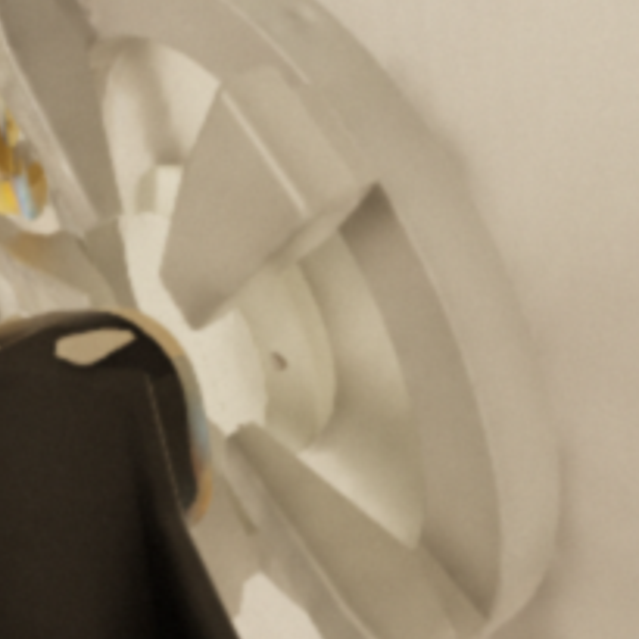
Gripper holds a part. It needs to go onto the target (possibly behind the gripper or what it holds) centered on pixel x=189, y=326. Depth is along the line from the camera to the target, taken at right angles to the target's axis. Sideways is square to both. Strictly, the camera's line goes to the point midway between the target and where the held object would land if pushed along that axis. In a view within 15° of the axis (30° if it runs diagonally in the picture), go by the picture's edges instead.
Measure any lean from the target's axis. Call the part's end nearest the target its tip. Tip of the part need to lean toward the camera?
Yes

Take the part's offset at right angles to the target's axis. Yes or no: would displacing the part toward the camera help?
No

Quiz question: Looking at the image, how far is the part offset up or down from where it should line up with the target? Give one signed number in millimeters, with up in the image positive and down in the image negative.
-7.3 mm

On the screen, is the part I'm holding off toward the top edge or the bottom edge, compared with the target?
bottom
